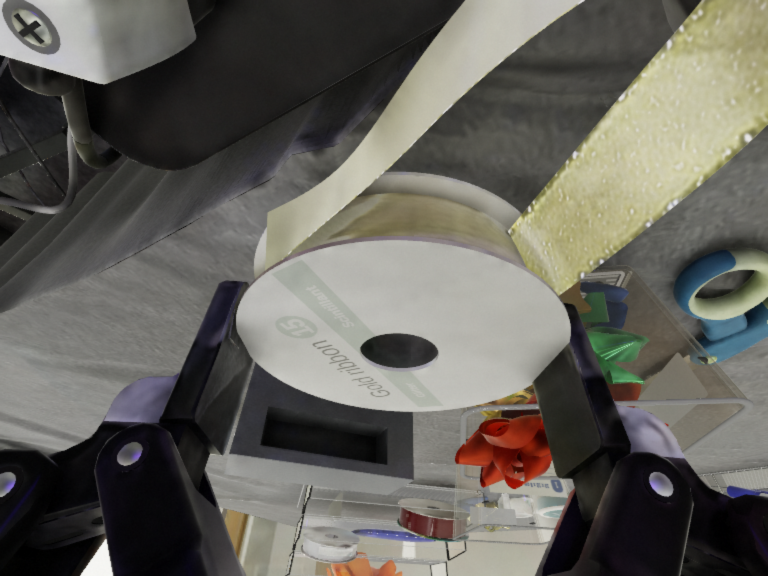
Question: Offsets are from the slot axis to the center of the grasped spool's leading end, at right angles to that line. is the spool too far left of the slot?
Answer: yes
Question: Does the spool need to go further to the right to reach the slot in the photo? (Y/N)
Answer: Y
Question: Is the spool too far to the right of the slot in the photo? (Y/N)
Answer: N
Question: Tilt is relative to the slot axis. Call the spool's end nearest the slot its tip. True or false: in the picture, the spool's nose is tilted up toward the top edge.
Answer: True
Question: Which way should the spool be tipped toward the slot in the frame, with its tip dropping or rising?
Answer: dropping
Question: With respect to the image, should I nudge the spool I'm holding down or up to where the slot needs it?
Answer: up
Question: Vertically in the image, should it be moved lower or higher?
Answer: Higher
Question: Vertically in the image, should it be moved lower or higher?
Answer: Higher
